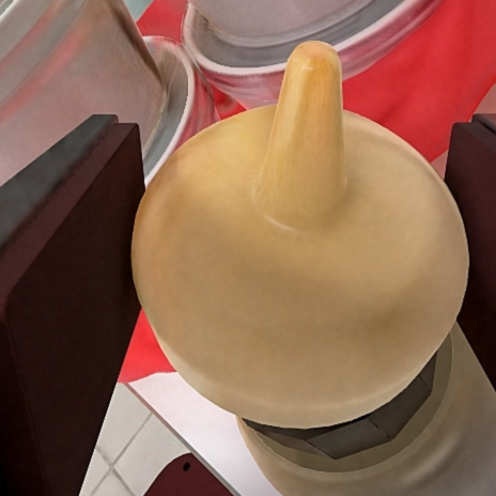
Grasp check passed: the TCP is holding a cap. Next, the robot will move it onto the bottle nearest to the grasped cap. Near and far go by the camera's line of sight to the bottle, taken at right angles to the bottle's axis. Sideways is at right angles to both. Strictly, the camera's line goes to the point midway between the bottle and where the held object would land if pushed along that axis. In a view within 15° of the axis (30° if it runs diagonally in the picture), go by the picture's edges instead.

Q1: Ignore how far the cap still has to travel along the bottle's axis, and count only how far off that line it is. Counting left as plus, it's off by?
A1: -3.2 mm
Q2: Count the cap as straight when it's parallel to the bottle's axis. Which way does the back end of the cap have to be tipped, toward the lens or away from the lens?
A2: Away from the lens
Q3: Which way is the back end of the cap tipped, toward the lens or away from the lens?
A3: Toward the lens
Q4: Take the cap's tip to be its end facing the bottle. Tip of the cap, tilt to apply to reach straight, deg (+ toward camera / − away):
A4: 19°
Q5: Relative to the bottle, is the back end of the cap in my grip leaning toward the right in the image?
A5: Yes
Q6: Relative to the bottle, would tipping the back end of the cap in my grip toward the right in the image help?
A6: No
